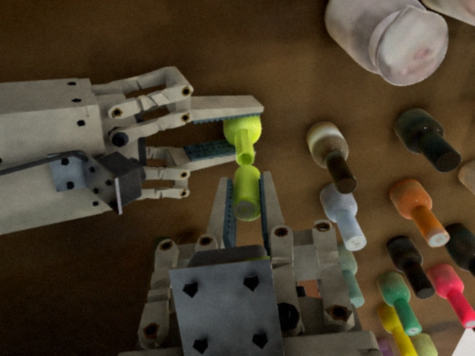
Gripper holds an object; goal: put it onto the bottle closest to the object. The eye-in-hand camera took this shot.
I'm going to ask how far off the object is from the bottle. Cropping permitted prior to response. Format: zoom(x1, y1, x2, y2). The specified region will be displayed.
zoom(200, 120, 310, 230)
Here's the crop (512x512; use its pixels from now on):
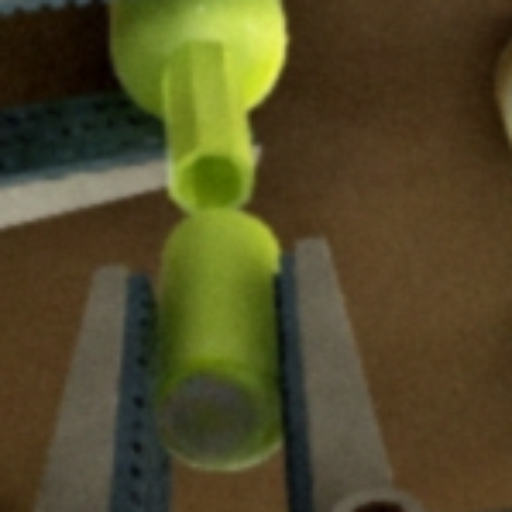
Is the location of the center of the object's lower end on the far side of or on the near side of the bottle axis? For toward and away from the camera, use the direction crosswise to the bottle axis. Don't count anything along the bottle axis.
Far side
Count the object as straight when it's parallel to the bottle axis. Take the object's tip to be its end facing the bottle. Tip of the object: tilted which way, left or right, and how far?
3° to the right
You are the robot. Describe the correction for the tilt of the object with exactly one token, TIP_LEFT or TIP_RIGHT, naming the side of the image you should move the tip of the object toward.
TIP_LEFT
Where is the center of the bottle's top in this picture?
[211, 182]
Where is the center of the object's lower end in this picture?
[221, 257]
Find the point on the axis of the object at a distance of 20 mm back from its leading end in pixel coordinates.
[221, 339]
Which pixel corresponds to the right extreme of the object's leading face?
[280, 252]
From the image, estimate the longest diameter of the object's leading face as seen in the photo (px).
118
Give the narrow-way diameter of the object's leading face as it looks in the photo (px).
100
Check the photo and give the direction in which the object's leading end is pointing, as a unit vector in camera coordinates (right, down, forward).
[0.02, -0.54, 0.84]
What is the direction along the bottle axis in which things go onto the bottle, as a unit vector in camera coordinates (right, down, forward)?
[-0.04, -0.58, 0.81]
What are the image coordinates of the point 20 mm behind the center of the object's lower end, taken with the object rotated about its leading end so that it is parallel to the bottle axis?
[230, 346]
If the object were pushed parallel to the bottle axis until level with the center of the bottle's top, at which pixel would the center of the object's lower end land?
[215, 202]
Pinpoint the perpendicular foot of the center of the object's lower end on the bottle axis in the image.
[217, 237]
